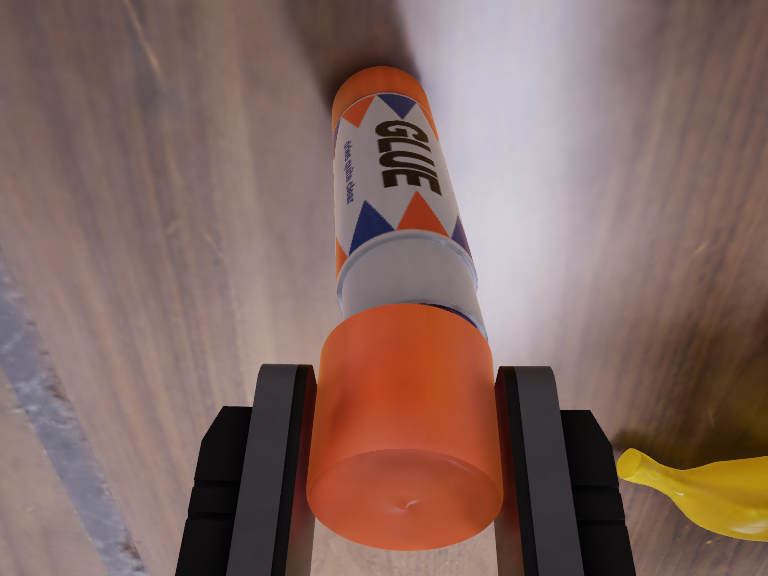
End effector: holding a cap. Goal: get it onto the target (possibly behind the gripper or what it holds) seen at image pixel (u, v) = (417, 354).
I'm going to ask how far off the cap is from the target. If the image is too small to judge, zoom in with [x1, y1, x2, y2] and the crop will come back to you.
[250, 180, 630, 560]
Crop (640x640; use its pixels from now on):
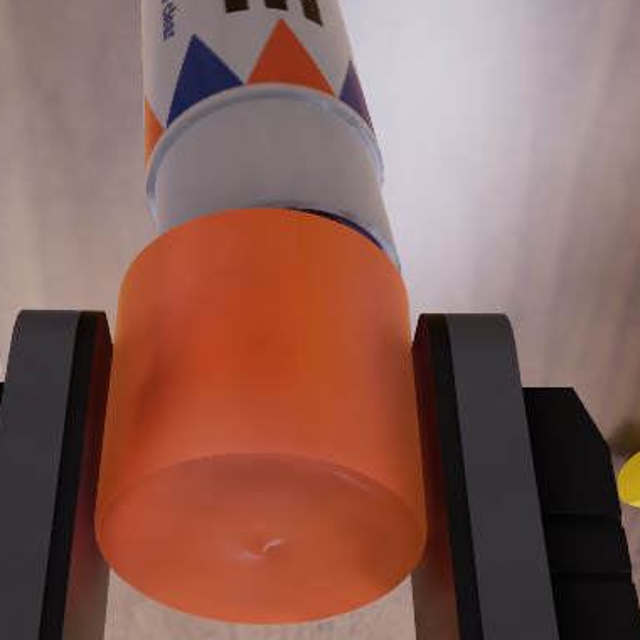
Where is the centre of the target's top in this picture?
(281, 294)
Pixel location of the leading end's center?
(262, 311)
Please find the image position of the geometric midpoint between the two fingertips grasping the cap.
(261, 431)
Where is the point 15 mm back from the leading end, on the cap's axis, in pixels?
(261, 445)
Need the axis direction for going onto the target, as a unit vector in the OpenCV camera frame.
[-0.07, -0.63, 0.77]
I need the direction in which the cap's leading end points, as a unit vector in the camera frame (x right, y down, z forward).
[0.03, -0.68, 0.74]
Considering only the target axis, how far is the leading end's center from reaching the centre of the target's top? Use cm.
0.72 cm
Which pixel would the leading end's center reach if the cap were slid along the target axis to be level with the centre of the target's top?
(256, 258)
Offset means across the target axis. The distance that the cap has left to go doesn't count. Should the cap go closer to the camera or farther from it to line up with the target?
Farther
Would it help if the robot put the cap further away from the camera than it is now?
Yes
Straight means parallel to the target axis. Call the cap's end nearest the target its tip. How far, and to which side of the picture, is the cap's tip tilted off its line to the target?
6° to the right
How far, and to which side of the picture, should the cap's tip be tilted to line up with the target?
6° to the left
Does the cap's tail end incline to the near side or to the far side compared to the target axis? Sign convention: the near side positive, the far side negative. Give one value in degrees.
-3
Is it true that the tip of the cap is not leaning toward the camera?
No
